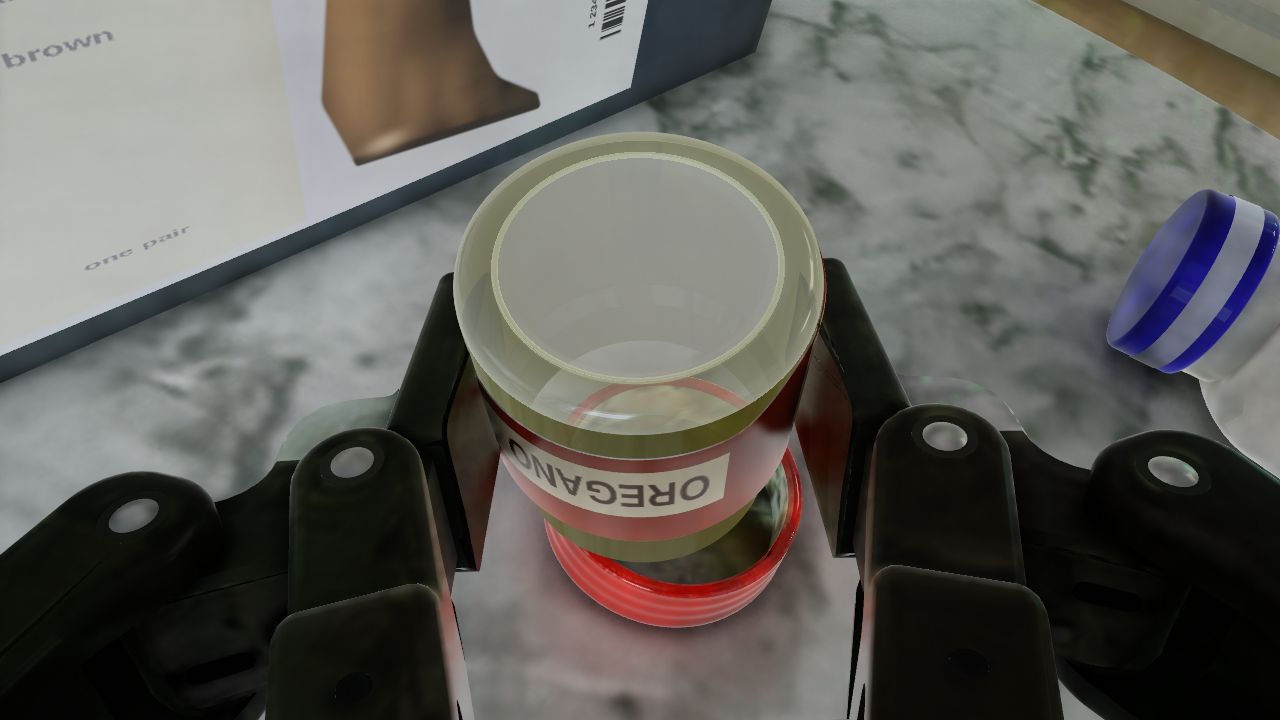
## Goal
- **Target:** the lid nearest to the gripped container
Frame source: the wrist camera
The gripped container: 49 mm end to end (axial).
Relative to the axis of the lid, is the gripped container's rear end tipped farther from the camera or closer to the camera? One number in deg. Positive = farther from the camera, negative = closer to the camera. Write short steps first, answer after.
Bottom at (643, 443)
30 mm back along its center line: (639, 342)
If it were straight, that would be at (680, 324)
The difference has a component of 26.4 px closer to the camera
At about 5.55 px/mm, that's 26.4 / 5.55 = 4.8 mm
Its rear end leans asin(4.8 / 30) = 9° that way, so its bottom points farther from the camera
Final answer: -9

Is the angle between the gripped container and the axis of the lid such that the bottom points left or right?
Right

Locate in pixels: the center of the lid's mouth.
(679, 474)

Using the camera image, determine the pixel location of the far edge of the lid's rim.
(707, 386)

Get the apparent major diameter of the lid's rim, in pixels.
239 px

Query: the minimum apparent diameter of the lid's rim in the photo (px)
199 px

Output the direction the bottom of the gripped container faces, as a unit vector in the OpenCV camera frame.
[0.02, 0.53, 0.85]

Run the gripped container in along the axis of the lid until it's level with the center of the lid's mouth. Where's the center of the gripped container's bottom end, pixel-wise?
(635, 468)
